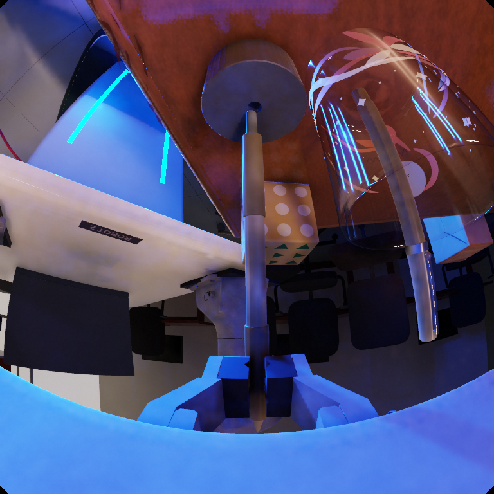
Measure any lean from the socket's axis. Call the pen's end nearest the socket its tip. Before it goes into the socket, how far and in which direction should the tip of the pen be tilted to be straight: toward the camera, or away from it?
15° away from the camera
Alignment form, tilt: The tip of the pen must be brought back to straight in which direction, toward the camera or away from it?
The tip must be brought back 15° away from the camera.
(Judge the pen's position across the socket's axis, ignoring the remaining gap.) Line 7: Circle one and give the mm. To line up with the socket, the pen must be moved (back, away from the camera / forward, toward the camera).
Forward, toward the camera, 2.5 mm
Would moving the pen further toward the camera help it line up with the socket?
Yes
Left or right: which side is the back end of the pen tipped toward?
Left
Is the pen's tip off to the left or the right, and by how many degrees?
The right, 2°
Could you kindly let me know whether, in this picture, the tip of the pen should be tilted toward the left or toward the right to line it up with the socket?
The tip should be tilted toward the left.
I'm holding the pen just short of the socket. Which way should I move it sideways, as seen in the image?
Right.
